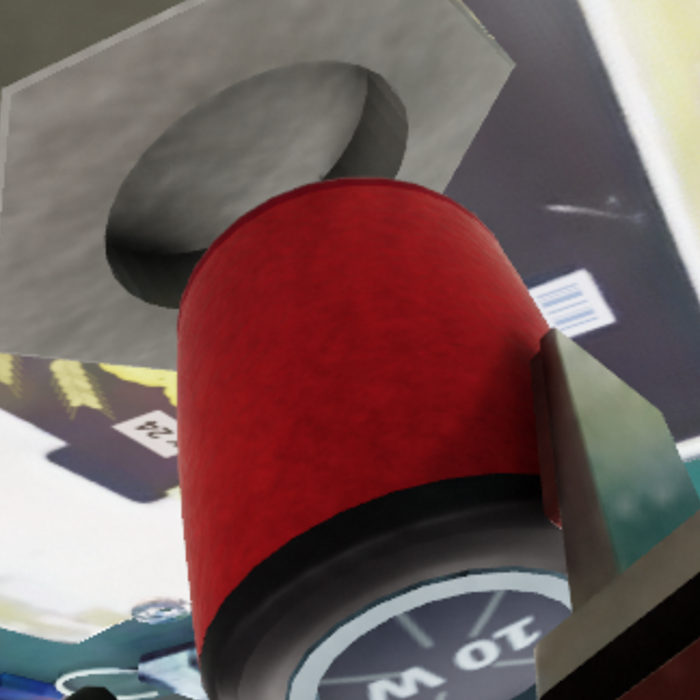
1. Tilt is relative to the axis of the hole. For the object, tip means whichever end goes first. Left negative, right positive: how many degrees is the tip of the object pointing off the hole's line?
11°
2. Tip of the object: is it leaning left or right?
Right.
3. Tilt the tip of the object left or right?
Left
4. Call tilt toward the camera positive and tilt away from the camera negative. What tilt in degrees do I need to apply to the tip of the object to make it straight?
+28°
